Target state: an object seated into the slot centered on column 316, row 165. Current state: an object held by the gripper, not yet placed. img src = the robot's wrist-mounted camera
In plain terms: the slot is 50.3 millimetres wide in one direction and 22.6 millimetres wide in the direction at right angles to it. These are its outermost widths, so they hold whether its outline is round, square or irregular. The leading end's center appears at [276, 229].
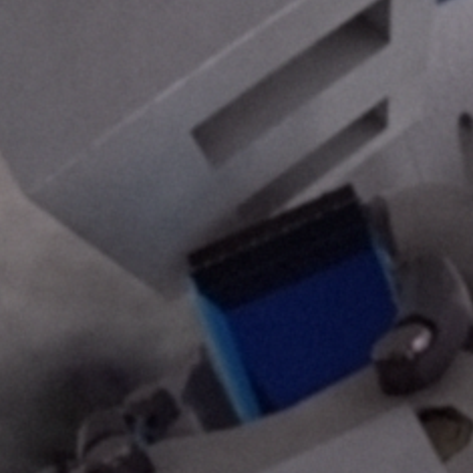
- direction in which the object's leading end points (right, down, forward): [-0.34, -0.78, 0.52]
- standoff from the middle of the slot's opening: 8 mm
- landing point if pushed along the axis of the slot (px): [258, 207]
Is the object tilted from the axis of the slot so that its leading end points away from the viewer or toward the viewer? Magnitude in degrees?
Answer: away, 13°
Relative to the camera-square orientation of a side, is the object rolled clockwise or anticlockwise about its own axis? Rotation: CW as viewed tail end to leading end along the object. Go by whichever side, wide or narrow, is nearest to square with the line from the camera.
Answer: anticlockwise
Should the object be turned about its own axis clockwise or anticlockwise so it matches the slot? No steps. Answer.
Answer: clockwise
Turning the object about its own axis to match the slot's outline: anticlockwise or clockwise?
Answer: clockwise
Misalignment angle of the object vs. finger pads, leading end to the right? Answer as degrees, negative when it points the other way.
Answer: -1
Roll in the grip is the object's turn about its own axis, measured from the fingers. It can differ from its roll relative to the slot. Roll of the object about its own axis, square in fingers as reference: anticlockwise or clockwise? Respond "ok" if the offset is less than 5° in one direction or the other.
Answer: ok
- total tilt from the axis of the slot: 19°
